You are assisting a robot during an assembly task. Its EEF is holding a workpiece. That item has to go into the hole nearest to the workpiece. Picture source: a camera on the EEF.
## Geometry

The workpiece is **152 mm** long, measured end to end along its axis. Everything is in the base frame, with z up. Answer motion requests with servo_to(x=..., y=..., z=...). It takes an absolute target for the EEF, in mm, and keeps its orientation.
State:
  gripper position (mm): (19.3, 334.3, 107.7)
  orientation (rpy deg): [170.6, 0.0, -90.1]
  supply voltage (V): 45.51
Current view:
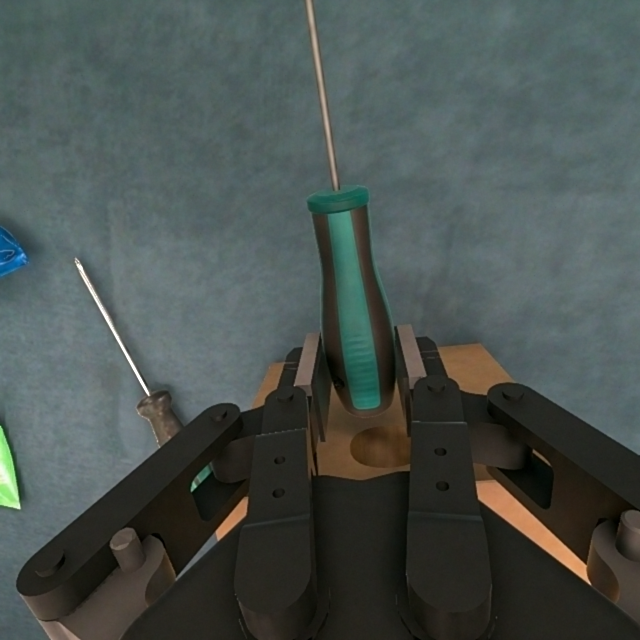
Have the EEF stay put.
servo_to(x=19.3, y=334.3, z=107.7)
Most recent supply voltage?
45.51 V
